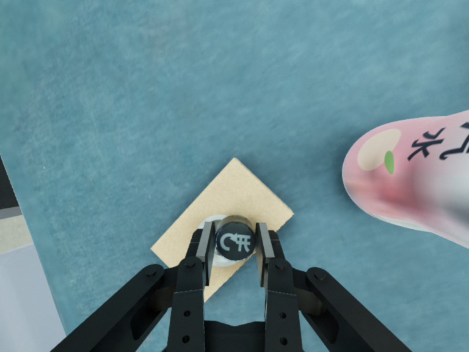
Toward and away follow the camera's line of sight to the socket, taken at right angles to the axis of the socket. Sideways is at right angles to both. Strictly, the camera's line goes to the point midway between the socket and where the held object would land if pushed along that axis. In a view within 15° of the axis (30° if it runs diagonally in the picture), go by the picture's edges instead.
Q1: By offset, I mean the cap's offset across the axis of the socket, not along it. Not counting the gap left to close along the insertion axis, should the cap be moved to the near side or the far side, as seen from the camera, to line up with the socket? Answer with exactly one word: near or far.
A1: far
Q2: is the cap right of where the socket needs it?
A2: yes
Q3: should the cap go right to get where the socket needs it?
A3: no
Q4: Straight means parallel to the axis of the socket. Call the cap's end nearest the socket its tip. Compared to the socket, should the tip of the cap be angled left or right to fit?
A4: Right.
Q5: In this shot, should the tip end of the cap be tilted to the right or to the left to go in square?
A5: It should be tilted to the right.
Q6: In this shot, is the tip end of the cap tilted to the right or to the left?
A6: It's tilted to the left.
